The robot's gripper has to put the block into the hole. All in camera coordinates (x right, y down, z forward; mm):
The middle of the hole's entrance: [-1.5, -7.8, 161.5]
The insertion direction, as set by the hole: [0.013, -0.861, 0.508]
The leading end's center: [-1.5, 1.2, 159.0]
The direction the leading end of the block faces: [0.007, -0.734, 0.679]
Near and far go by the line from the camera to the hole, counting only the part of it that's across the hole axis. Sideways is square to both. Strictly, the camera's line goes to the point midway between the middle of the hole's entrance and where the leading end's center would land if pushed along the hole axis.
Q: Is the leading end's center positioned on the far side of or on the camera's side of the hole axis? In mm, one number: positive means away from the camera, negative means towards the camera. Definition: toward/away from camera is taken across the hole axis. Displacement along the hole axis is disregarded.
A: +2.4
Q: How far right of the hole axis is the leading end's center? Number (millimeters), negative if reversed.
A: +0.2
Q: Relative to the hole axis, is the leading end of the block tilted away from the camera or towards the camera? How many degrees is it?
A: Away, 12 degrees
